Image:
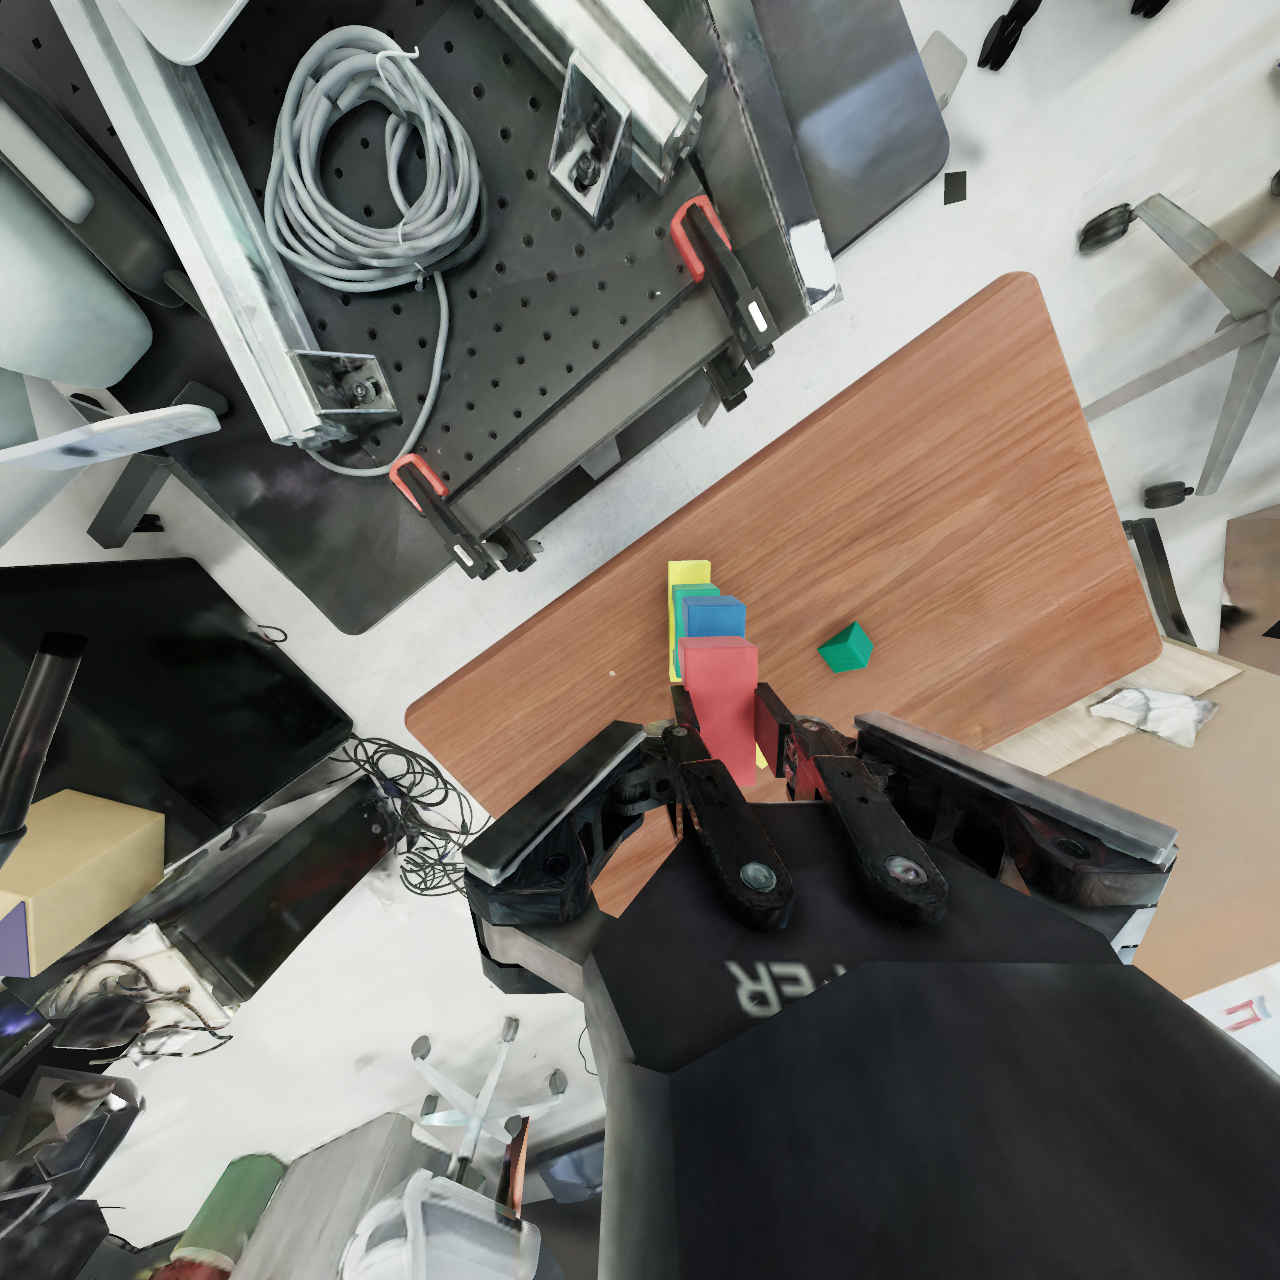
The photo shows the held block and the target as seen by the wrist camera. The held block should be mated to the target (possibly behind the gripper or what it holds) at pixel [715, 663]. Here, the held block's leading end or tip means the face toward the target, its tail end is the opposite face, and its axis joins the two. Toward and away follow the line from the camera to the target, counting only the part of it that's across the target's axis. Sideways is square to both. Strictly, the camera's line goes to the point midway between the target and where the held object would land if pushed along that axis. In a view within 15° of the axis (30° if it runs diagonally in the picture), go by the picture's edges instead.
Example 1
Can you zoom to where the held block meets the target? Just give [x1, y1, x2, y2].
[580, 530, 820, 770]
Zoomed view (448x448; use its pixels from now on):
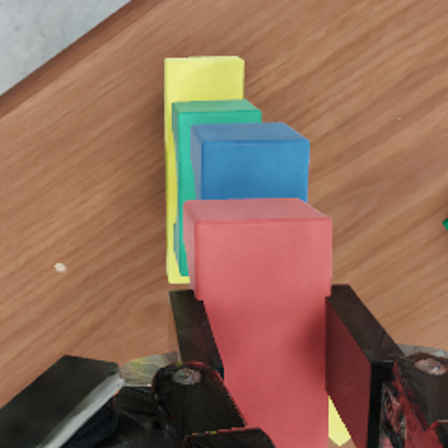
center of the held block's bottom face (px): (241, 313)
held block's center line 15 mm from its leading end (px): (251, 332)
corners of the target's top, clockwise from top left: (201, 142), (312, 139), (301, 349), (199, 351)
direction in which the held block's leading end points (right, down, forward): [0.01, -0.16, 0.99]
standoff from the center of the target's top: 1.43 cm
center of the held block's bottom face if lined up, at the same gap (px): (264, 268)
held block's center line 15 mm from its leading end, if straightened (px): (251, 339)
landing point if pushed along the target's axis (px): (232, 291)
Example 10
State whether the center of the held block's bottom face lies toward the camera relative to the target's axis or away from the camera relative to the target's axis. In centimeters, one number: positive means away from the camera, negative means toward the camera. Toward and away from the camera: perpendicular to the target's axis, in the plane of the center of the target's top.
0.86
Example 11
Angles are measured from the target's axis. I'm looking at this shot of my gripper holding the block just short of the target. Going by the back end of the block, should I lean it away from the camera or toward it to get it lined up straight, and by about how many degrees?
Away from the camera, 6°
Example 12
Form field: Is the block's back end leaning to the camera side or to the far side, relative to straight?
The back end leans 6° to the camera side.
